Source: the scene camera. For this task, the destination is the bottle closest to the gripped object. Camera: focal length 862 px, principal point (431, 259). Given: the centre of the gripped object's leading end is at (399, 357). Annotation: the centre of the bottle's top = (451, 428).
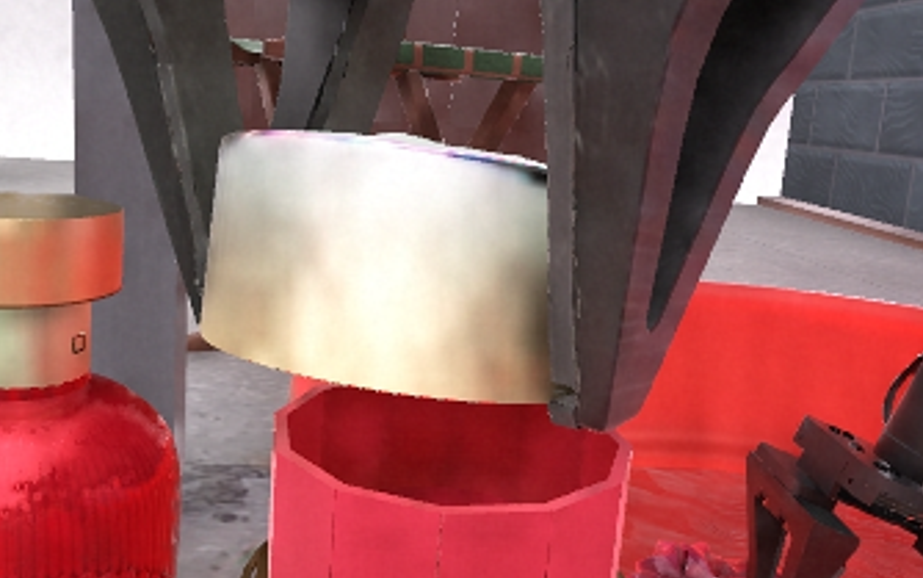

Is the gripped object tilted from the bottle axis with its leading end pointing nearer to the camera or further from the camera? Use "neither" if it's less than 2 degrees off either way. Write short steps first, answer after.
If it were straight, the gripped object would be seen about 73° from end-on
It's seen about 81° from end-on
Its tail end leans 81 - 73 = 8° further from the camera, so its leading end points nearer to the camera
Answer: nearer
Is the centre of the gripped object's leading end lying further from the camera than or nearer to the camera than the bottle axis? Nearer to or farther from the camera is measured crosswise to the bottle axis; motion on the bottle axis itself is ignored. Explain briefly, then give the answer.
Leading end at (399, 357), bottle at (451, 428)
Gap along the axis ≈ 6.4 mm
Pushed straight on, it lands at (396, 410)
Its miss has a component of 14.1 px further from the camera
Scale that way ≈ 3.17 px/mm
Offset = 14.1 / 3.17 = 4.4 mm
Answer: further
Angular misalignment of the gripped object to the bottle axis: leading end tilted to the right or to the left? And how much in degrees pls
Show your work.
Leading end at (399, 357)
20 mm back along its center line: (425, 187)
If it were straight, that would be at (409, 186)
The difference has a component of 15.1 px to the right
At about 8.79 px/mm, that's 15.1 / 8.79 = 1.7 mm
Its tail end leans asin(1.7 / 20) = 5° that way, so its leading end points to the left
Answer: 5 degrees left
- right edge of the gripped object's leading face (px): (593, 387)
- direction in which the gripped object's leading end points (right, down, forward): [-0.15, 0.99, 0.04]
